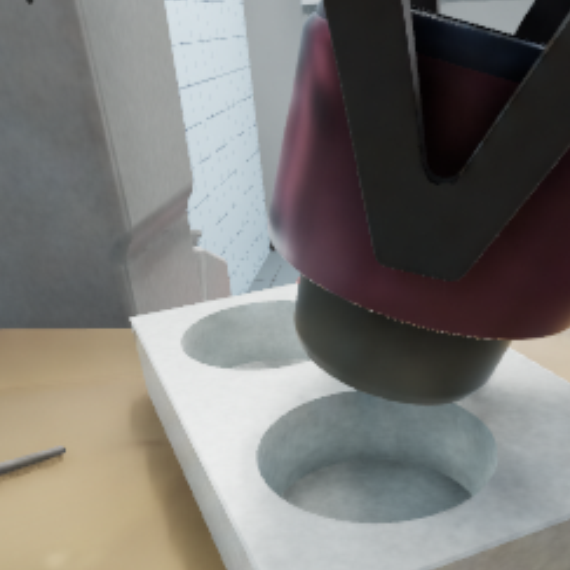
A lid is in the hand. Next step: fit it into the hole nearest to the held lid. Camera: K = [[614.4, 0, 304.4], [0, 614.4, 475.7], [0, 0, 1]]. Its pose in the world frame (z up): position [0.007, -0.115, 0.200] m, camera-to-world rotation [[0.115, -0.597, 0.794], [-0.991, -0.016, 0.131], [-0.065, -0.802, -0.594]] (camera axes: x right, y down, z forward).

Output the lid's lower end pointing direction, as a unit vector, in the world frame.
[0.03, 0.28, -0.96]
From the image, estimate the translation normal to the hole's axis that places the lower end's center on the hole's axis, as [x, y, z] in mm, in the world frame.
[-19.5, 2.9, 0.0]
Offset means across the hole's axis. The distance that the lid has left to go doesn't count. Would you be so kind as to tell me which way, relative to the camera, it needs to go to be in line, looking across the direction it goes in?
Toward the camera
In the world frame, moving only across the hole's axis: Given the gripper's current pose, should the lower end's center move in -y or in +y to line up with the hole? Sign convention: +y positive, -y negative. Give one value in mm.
2.9
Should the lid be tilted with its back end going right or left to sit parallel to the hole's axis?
Left
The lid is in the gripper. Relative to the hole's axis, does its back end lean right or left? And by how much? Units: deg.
Right, 16.4°
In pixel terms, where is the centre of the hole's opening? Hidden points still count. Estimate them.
(374, 445)
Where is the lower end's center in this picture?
(388, 353)
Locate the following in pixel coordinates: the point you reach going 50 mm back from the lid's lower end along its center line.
(467, 126)
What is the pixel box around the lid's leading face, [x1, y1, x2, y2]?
[295, 308, 479, 409]
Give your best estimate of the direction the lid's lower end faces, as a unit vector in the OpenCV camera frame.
[-0.21, 0.74, 0.63]
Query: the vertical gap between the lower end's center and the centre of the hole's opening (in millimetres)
13.9 mm
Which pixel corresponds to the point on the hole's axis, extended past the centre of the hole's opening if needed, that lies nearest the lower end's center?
(375, 393)
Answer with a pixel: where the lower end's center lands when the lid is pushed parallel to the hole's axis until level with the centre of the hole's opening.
(387, 403)
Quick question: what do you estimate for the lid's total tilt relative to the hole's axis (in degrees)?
16.5°
